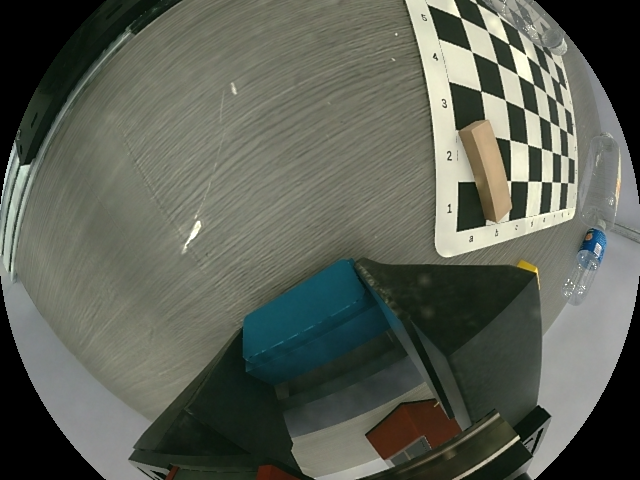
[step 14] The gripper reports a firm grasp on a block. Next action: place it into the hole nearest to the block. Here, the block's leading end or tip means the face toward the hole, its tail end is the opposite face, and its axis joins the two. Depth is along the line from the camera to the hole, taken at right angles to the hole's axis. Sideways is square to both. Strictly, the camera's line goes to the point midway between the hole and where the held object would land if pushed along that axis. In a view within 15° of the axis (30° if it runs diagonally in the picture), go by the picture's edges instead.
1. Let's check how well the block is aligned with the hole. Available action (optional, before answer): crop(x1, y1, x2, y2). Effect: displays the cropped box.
crop(220, 230, 470, 480)
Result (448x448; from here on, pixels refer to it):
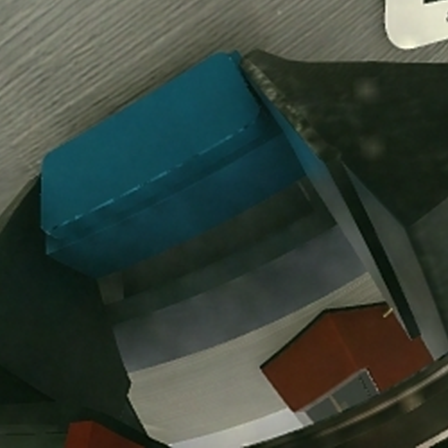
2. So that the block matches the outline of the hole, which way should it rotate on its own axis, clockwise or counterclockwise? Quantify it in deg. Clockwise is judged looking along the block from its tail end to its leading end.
Counterclockwise, 1 deg
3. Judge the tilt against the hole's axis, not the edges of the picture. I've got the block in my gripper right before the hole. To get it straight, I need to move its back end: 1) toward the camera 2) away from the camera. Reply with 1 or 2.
2
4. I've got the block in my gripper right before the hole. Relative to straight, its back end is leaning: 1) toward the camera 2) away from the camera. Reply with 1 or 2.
1
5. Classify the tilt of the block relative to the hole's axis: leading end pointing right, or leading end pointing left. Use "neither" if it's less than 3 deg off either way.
Right
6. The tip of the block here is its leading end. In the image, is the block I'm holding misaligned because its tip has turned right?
Yes
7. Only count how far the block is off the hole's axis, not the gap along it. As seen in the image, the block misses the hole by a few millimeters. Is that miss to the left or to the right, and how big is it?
To the right, 4.6 mm
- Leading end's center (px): [182, 188]
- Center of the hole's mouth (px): [190, 223]
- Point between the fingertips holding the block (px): [166, 158]
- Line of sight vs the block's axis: 41 deg
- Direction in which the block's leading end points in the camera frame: [0.48, 0.72, 0.50]
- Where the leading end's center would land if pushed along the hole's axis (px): [203, 213]
